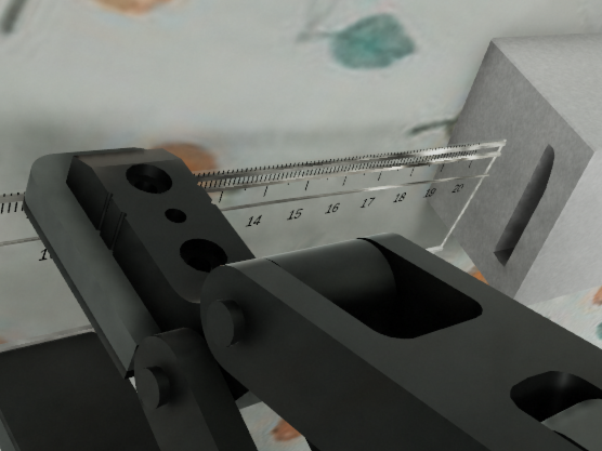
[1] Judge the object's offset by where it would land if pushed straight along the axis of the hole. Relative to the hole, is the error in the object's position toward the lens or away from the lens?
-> Toward the lens
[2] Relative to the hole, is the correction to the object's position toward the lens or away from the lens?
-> Away from the lens
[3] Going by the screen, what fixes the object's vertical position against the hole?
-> Bring it lower
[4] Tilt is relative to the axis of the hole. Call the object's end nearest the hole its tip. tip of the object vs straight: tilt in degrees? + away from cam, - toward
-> +11.5°
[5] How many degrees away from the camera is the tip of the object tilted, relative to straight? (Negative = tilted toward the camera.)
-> 11.5°
